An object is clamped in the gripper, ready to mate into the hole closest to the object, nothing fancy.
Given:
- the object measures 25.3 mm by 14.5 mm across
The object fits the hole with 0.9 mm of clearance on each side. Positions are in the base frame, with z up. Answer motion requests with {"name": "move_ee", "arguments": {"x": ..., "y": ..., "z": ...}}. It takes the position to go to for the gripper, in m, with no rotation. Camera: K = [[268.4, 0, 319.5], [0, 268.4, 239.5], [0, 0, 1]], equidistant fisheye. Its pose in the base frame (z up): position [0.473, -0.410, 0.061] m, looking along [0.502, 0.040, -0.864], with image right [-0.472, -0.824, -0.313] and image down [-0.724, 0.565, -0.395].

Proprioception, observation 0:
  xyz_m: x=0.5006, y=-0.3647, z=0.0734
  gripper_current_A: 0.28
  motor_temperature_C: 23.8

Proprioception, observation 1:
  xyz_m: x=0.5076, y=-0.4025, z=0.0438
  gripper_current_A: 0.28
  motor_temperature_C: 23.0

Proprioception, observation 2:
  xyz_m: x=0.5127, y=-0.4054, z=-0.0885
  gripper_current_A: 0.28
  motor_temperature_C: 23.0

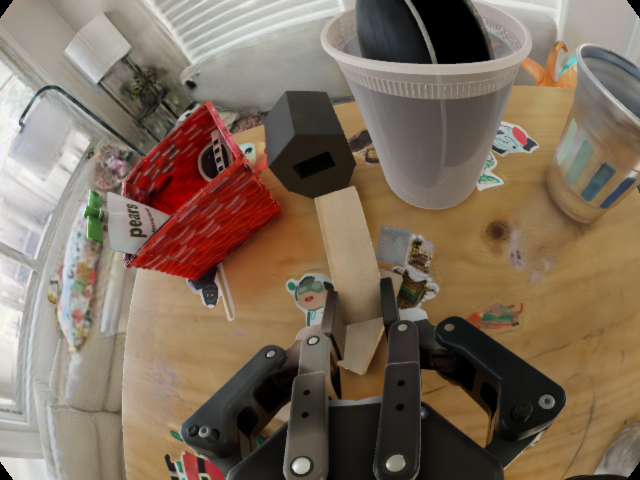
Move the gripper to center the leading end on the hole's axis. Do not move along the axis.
{"name": "move_ee", "arguments": {"x": 0.5156, "y": -0.3967, "z": -0.0894}}

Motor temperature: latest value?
23.0 C

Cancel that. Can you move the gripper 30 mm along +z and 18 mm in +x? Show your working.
Now at x=0.5127, y=-0.4054, z=-0.0885
Move by x=0.0180, y=0.0000, z=0.0300
x: 0.5127 + 0.0180 = 0.5307
y: -0.4054 + 0.0000 = -0.4054
z: -0.0885 + 0.0300 = -0.0585
Answer: {"name": "move_ee", "arguments": {"x": 0.5307, "y": -0.4054, "z": -0.0585}}
